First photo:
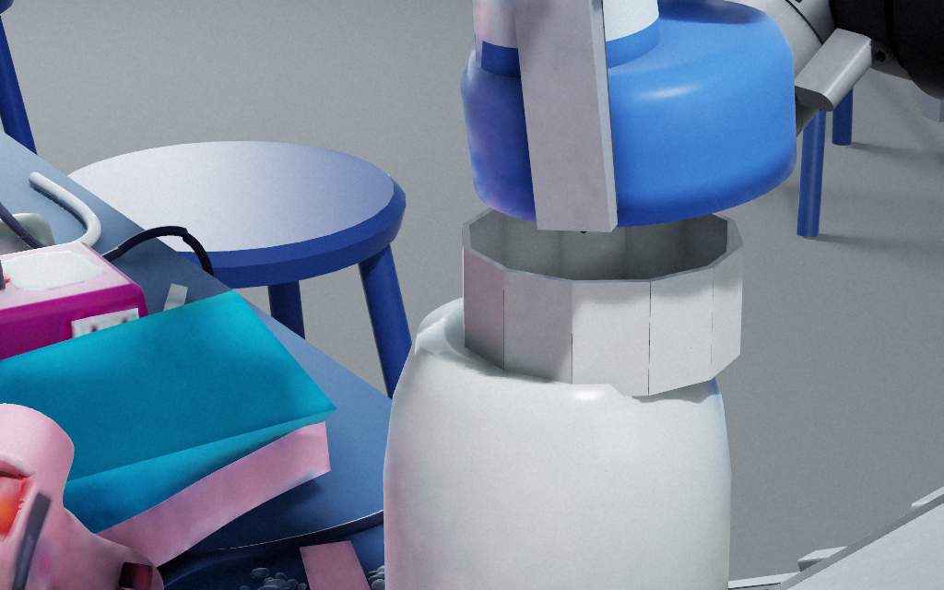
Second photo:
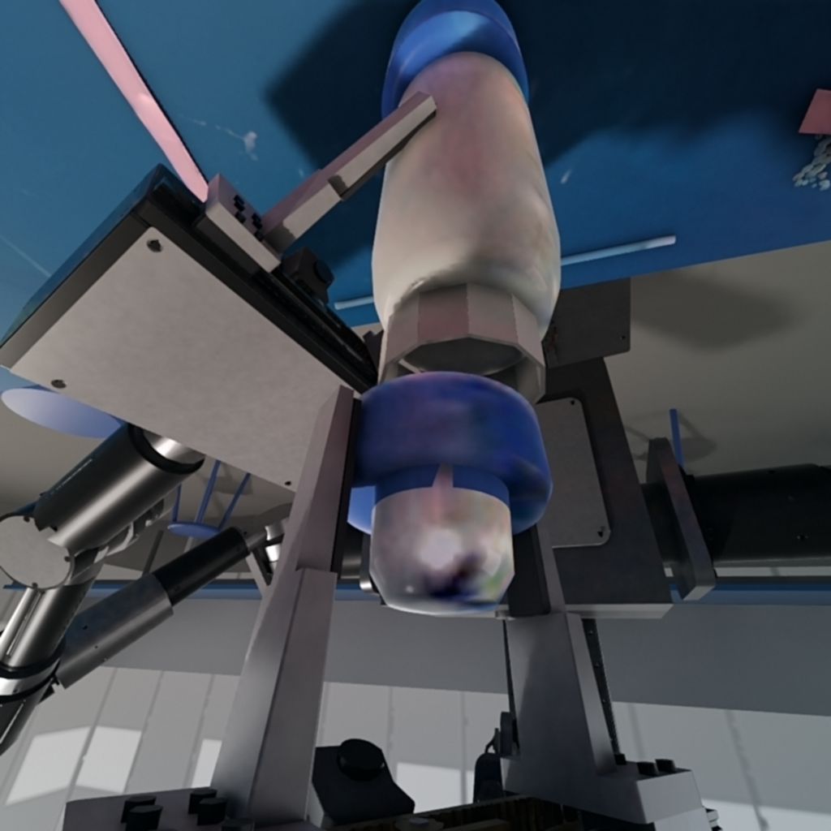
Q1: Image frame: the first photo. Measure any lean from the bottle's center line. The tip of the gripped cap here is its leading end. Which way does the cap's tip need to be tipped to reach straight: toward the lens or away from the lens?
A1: Toward the lens, by 2°.
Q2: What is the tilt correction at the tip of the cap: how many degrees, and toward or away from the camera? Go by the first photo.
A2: 2° toward the camera
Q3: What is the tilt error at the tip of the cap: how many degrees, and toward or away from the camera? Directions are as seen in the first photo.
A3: 2° away from the camera
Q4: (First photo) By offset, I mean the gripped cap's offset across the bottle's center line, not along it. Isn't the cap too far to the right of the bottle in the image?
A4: Yes
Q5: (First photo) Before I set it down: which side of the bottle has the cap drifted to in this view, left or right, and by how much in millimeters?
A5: Right, 6.2 millimeters
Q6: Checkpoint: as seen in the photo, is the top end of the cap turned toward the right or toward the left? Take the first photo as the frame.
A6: left
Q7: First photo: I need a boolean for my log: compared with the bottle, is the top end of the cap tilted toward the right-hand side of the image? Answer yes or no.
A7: no
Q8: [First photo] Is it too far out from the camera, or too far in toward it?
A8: Too far in toward the camera, 4.9 mm.
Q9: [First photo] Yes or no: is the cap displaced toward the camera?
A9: Yes
